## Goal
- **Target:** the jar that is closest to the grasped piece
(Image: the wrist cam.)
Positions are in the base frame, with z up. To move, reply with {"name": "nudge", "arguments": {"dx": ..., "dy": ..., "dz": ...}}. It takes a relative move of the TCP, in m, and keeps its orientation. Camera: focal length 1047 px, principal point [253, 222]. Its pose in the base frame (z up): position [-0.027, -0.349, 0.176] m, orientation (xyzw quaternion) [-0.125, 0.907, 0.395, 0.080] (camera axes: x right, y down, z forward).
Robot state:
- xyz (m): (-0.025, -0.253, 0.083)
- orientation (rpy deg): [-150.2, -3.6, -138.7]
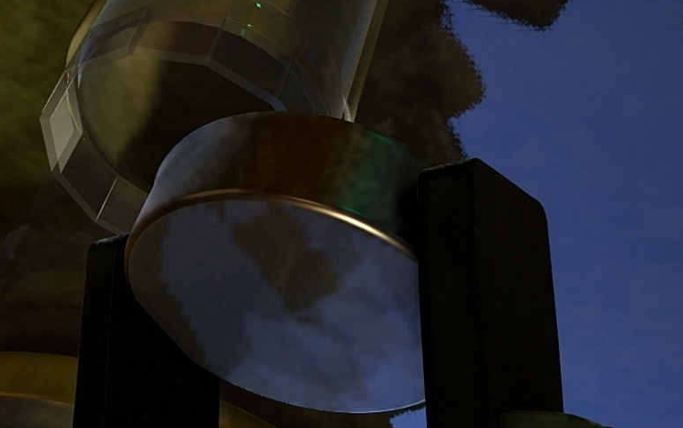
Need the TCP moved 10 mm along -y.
{"name": "nudge", "arguments": {"dx": 0.000, "dy": -0.010, "dz": 0.000}}
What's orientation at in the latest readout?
[-150.2, -3.6, -138.7]
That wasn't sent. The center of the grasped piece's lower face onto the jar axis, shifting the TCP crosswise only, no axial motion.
{"name": "nudge", "arguments": {"dx": 0.021, "dy": 0.001, "dz": 0.000}}
